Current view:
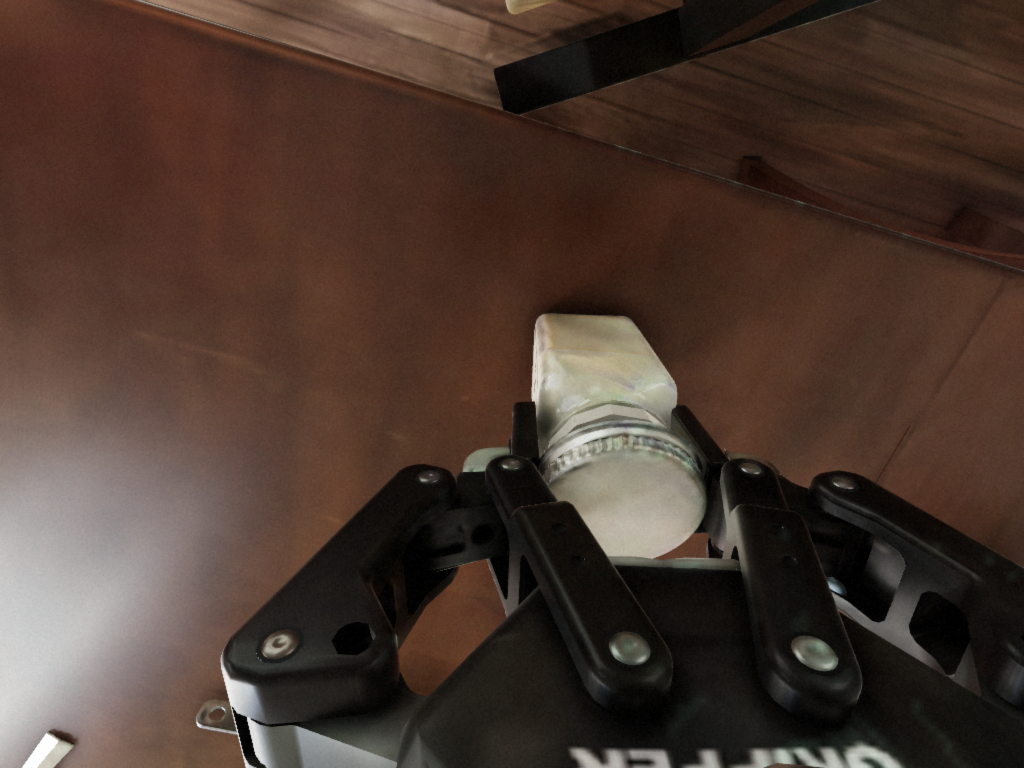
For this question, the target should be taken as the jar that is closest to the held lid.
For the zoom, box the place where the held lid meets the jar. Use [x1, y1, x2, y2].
[480, 360, 730, 610]
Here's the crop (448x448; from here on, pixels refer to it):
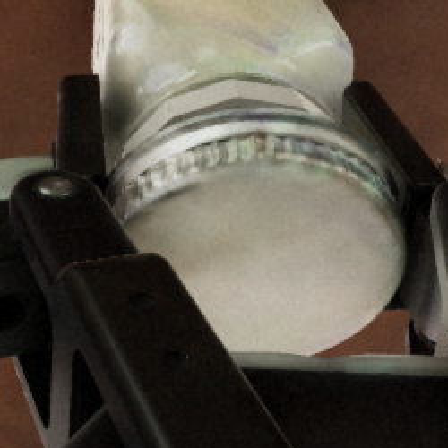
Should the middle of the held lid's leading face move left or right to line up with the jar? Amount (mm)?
Right, 0.2 mm
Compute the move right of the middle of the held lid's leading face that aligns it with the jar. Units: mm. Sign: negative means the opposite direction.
+0.2
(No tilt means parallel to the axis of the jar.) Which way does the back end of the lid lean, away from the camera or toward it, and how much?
Away from the camera, 12 degrees.
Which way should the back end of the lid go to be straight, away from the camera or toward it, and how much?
Toward the camera, 12 degrees.
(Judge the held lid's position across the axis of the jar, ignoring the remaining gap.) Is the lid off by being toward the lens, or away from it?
Toward the lens, 1.8 mm.
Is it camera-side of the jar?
Yes.
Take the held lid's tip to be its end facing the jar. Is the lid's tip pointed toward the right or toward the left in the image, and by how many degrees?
Toward the right, 4°
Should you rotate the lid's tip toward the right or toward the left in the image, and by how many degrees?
Toward the left, 4°
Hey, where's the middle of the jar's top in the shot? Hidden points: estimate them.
(240, 211)
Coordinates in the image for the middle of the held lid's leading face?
(242, 222)
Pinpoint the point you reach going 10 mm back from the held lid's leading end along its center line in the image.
(252, 274)
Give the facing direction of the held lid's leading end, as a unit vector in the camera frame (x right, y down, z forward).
[0.02, -0.57, 0.82]
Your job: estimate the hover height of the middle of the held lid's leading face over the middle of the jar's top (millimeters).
5.7 mm
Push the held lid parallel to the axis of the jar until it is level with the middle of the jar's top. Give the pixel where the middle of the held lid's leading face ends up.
(236, 201)
